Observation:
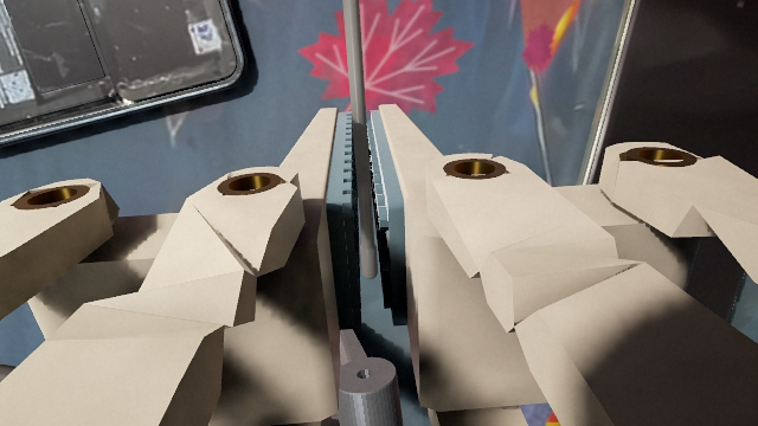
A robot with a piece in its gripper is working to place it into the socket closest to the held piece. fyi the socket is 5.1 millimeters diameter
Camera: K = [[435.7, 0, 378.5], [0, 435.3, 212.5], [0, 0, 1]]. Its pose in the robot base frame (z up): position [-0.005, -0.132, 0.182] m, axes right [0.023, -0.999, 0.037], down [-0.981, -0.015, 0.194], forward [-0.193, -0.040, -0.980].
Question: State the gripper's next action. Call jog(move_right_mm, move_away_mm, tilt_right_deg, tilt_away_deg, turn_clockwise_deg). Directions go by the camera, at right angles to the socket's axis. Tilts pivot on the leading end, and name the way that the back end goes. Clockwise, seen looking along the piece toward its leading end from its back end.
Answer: jog(-5.6, 10.4, -3, 16, 0)
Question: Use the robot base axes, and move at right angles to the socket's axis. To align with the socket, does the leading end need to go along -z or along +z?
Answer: -z
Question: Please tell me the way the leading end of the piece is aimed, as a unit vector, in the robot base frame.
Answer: [-0.96, -0.08, -0.26]
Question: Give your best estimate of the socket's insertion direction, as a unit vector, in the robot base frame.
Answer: [-0.99, -0.14, 0.00]
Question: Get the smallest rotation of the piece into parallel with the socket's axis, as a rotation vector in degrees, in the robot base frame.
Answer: [-2, 15, 3]
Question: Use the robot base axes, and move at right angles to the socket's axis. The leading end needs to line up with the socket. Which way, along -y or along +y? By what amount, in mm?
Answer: 6.1 mm +y
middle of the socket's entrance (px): [364, 373]
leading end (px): [370, 275]
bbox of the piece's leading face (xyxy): [362, 271, 378, 280]
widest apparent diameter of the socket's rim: 16 px
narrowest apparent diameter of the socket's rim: 9 px
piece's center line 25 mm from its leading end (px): [364, 191]
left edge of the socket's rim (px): [356, 375]
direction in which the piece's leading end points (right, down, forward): [0.05, 0.89, 0.45]
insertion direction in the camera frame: [0.12, 0.97, 0.20]
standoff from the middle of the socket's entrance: 35.2 mm
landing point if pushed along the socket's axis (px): [385, 390]
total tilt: 16 degrees
